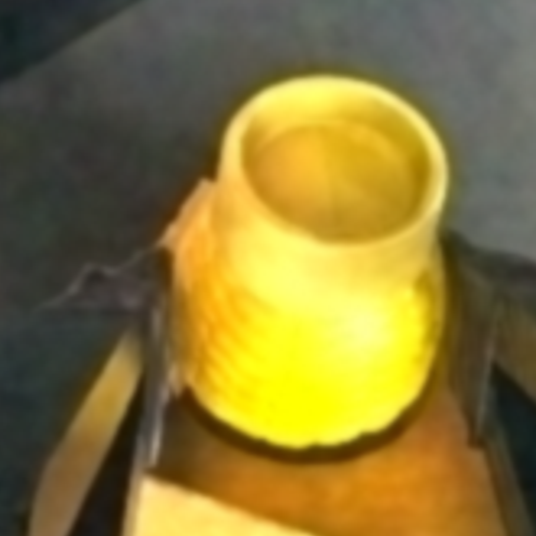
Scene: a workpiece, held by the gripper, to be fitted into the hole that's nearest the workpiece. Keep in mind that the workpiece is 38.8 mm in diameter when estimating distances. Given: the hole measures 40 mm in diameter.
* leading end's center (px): [300, 329]
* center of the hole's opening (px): [300, 352]
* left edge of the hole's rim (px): [165, 331]
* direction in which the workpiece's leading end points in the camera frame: [-0.07, 0.59, 0.80]
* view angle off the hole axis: 40°
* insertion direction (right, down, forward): [-0.07, 0.73, 0.67]
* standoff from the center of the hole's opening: 5.1 mm
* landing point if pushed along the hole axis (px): [296, 352]
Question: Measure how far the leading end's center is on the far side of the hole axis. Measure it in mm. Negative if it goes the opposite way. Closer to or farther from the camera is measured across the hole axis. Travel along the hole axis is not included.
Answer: -0.1
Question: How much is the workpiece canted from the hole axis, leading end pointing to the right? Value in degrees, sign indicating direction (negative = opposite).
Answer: -2
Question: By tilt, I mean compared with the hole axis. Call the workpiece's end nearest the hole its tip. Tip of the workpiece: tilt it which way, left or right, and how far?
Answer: 2° to the right
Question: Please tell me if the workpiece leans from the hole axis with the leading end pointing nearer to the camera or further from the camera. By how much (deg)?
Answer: 11° further
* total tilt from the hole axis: 11°
